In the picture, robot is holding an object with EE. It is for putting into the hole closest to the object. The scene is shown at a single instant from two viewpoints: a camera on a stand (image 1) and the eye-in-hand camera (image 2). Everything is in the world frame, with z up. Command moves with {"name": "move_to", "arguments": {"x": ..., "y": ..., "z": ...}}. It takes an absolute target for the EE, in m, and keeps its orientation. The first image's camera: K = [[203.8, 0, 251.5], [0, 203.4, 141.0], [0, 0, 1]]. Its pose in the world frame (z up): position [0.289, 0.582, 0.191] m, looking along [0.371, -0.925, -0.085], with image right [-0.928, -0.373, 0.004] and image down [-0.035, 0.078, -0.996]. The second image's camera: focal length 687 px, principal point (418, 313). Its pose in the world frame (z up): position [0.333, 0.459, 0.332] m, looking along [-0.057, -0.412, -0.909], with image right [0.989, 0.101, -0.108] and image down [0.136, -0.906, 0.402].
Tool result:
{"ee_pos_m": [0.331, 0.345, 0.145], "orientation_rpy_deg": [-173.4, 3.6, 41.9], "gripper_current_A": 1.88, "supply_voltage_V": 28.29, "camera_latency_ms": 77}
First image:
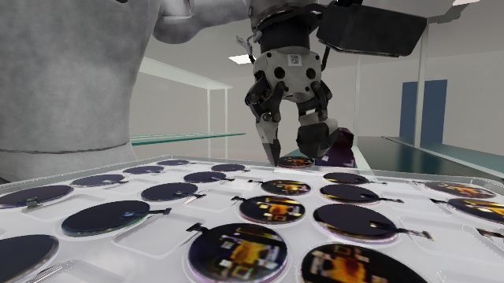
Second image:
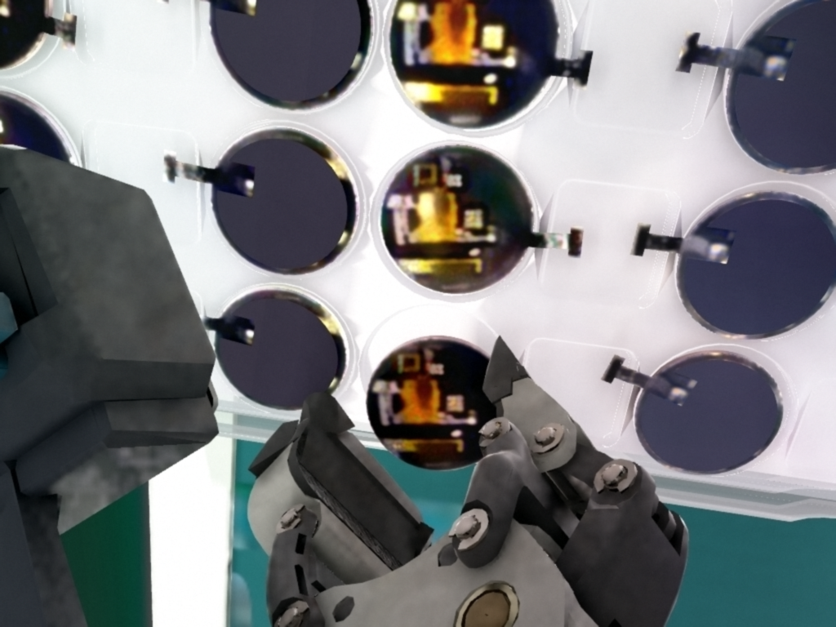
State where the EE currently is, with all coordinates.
[0.331, 0.345, 0.145]

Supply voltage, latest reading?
28.29 V
